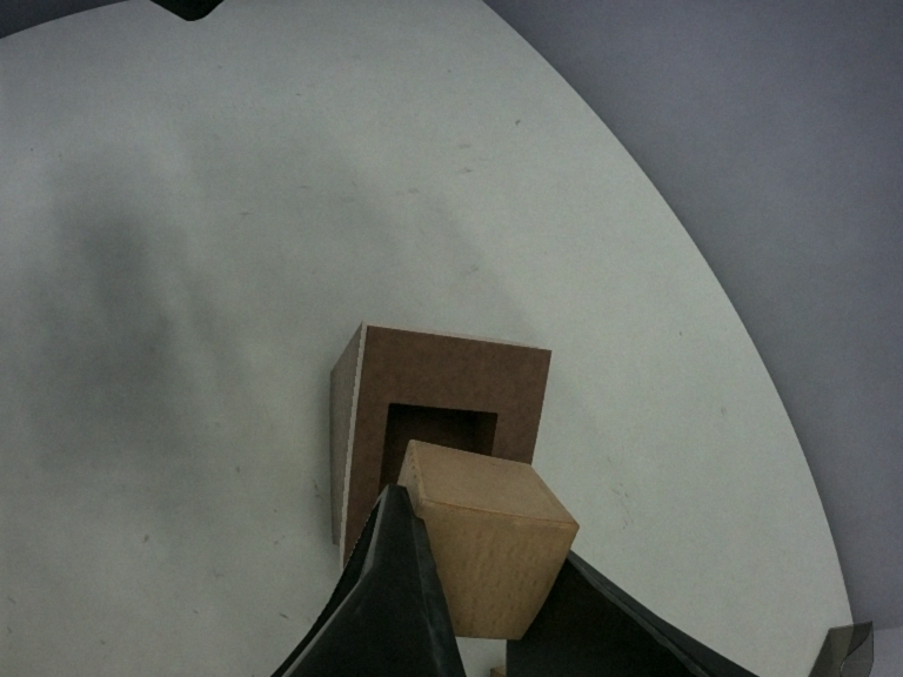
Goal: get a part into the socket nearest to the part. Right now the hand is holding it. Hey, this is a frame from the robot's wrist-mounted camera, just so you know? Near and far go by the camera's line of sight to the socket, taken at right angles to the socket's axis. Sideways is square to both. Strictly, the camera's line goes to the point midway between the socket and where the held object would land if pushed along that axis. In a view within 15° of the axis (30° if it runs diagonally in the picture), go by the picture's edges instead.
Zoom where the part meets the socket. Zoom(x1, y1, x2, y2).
zoom(340, 370, 600, 630)
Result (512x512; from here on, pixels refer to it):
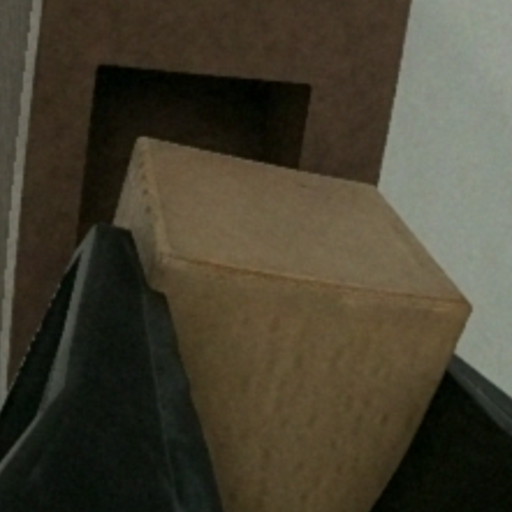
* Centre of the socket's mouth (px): (192, 178)
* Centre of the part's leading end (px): (226, 269)
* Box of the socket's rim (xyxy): [72, 63, 312, 276]
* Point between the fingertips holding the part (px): (284, 263)
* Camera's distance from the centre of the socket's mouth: 12.7 cm
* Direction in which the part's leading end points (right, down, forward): [-0.15, -0.12, 0.98]
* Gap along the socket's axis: 22.9 mm
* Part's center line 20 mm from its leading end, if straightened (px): (273, 352)
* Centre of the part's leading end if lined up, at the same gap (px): (231, 242)
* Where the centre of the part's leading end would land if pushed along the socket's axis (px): (188, 201)
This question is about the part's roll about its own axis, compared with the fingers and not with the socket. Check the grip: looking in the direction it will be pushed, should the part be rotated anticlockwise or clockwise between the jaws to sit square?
It should be rotated clockwise between the jaws.
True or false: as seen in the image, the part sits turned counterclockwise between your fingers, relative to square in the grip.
True
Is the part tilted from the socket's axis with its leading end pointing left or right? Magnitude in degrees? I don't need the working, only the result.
6 deg right
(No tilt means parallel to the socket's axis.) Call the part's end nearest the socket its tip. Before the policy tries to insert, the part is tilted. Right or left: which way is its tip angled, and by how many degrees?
Right, 6 degrees
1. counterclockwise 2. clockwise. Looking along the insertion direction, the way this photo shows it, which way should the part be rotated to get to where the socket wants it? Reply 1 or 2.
1
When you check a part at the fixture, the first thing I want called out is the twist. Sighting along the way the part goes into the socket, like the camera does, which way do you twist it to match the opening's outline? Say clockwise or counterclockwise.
counterclockwise
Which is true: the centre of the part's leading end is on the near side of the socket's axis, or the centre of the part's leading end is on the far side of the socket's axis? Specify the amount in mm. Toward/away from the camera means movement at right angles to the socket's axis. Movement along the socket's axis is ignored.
2.9 mm to the far side
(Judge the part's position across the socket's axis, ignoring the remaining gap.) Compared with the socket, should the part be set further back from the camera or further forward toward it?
Further forward
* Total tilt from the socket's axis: 6 deg
